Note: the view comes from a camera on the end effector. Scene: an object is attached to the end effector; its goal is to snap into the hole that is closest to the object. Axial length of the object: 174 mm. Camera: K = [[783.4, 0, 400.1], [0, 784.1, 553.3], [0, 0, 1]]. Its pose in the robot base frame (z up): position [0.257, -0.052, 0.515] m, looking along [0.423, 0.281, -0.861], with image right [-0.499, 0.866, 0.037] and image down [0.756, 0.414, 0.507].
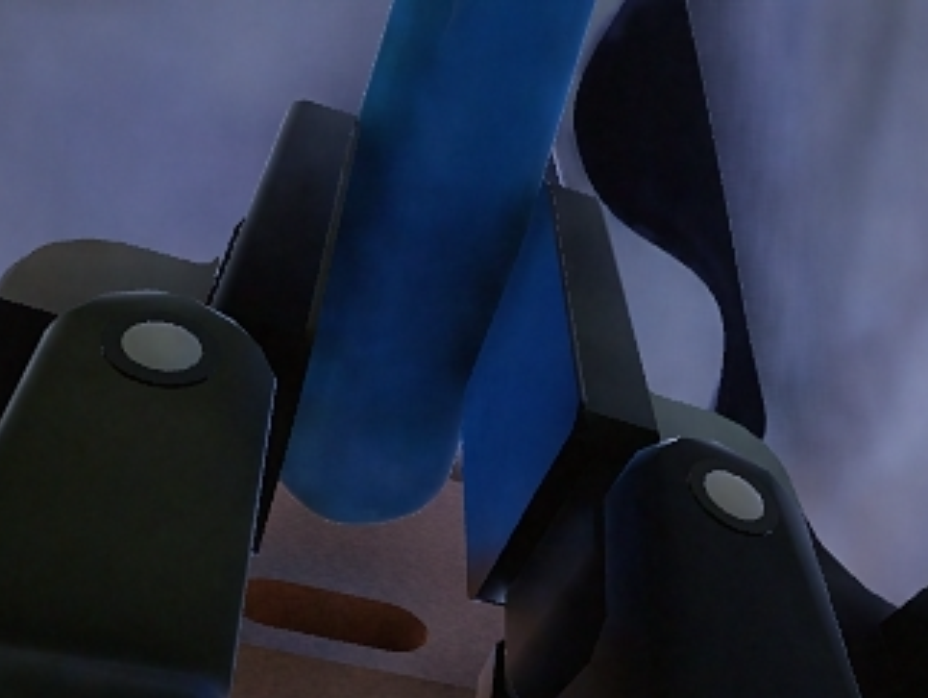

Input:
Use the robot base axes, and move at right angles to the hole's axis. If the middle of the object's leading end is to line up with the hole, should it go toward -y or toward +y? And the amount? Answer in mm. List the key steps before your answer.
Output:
Move to the right ≈ 2.3 mm, along [-0.25, 0.96, 0.10]
Move away from the viewer ≈ -14.1 mm, along [-0.03, 0.10, -1.00]
y: 2.3 × 0.96 + -14.1 × 0.1 = 0.8 mm
So: +y, 0.8 mm

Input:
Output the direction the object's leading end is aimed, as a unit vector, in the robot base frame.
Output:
[0.93, 0.24, -0.26]

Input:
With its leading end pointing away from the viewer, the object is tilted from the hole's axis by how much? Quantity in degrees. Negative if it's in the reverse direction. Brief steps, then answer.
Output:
If it were straight, the object would be seen about 63° from end-on
It's seen about 47° from end-on
Its back end leans 63 - 47 = 16° toward the viewer, so its leading end points away from the viewer
So: 16

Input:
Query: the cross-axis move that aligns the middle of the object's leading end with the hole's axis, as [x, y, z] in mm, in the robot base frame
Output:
[-0.2, 0.8, 14.3]

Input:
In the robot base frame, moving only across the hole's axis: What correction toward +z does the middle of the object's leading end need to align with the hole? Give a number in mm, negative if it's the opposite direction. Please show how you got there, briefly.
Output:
Move to the right ≈ 2.3 mm, along [-0.25, 0.96, 0.10]
Move away from the viewer ≈ -14.1 mm, along [-0.03, 0.10, -1.00]
z: 2.3 × 0.1 + -14.1 × -1.0 = 14.3 mm
So: 14.3

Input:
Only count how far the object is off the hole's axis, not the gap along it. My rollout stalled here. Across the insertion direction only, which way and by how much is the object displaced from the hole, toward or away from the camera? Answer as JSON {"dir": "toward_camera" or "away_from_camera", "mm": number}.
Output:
{"dir": "away_from_camera", "mm": 14.1}

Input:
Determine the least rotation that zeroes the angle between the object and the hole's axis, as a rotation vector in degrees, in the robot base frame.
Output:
[4, -15, 0]

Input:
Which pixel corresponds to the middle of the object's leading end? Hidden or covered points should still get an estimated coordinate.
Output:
(337, 517)

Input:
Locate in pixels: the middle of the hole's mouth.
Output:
(330, 613)

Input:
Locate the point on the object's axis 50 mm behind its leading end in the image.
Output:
(456, 125)

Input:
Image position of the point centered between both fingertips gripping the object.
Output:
(422, 245)

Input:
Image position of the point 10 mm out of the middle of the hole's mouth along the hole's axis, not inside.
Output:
(349, 544)

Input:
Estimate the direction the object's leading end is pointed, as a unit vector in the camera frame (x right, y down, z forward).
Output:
[-0.27, 0.67, 0.69]

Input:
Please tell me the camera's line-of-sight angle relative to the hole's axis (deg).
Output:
56°

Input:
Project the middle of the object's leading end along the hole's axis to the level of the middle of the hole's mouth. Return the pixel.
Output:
(328, 553)

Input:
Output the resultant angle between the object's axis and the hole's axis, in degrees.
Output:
15°

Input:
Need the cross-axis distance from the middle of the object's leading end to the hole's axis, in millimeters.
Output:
14.3 mm
